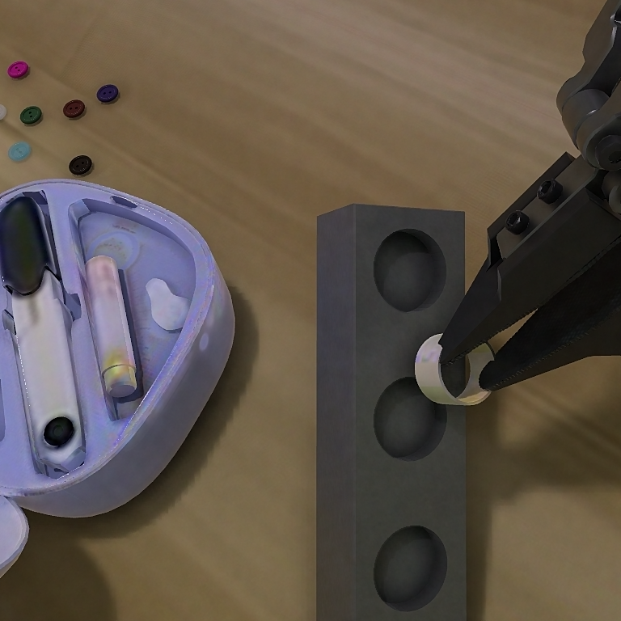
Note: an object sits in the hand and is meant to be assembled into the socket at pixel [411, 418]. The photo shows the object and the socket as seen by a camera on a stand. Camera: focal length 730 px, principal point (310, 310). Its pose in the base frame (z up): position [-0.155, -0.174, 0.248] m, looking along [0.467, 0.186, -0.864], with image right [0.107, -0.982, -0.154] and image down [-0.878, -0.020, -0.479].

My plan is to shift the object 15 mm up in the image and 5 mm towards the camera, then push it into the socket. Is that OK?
Not yet. That move goes the wrong way. Tilt the object's tail end 4° down in the image and 2° towards the camera, pivoting on its leading end. Move the object 15 mm down in the image and 5 mm towards the camera. Then slide it straight in.

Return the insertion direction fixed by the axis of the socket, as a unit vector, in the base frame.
[0.37, 0.55, -0.75]

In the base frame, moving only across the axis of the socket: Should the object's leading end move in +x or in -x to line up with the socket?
-x

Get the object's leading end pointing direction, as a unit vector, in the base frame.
[0.30, 0.59, -0.75]

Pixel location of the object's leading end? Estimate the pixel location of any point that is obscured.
(444, 368)

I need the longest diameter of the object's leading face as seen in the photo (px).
70 px

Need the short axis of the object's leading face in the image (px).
57 px

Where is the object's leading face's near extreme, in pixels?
(414, 363)

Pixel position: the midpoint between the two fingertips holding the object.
(456, 374)

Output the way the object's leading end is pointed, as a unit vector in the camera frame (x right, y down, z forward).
[-0.43, 0.08, 0.90]

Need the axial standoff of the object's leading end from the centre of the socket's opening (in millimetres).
5 mm

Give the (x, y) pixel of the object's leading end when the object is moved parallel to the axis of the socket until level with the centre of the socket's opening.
(434, 367)
